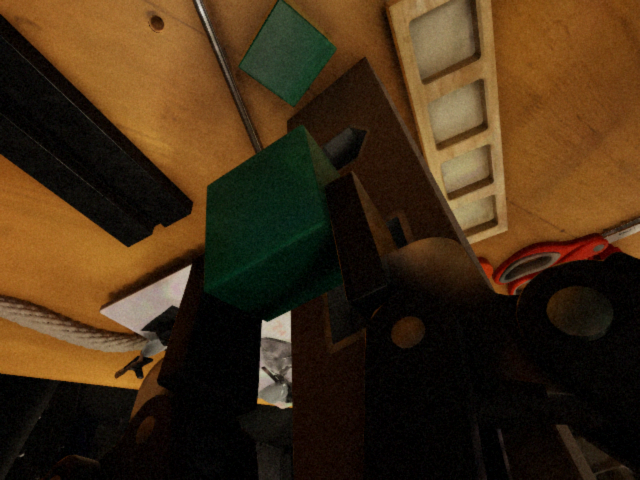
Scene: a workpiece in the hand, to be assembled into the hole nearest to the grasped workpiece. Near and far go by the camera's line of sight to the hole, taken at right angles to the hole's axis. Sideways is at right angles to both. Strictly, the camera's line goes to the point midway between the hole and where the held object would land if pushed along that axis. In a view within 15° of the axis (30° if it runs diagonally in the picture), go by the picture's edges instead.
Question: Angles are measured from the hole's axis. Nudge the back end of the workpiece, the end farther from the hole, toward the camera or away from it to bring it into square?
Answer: Away from it

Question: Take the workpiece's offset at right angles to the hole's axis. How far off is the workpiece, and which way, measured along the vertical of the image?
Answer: 4.6 mm toward the bottom
